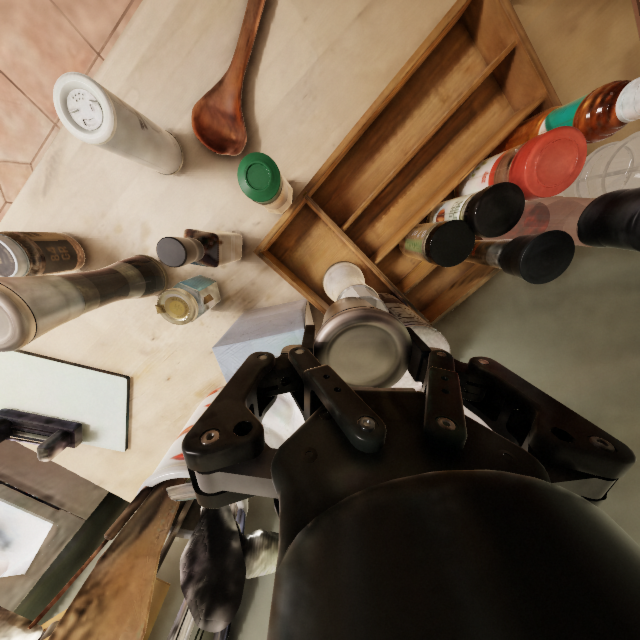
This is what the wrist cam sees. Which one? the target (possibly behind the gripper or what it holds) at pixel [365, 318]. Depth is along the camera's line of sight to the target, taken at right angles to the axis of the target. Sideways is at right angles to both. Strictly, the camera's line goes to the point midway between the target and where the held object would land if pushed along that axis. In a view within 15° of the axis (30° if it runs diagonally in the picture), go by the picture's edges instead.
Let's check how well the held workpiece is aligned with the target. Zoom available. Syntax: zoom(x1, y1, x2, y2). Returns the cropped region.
zoom(290, 280, 430, 420)
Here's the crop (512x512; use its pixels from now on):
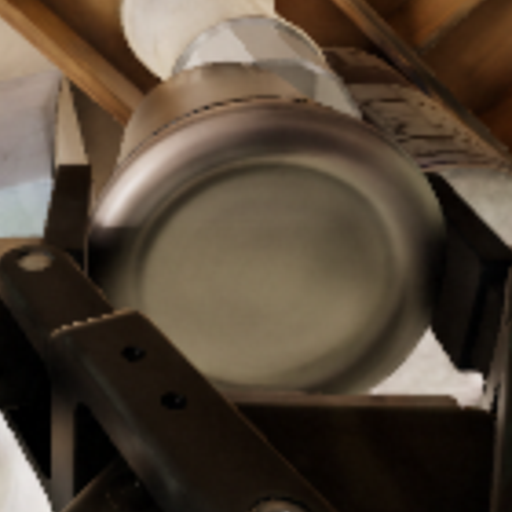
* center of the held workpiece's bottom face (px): (220, 156)
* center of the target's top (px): (276, 141)
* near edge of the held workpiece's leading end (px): (176, 71)
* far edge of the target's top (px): (309, 210)
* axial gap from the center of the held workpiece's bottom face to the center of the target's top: 3.9 mm
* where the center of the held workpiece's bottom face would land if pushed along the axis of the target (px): (218, 151)
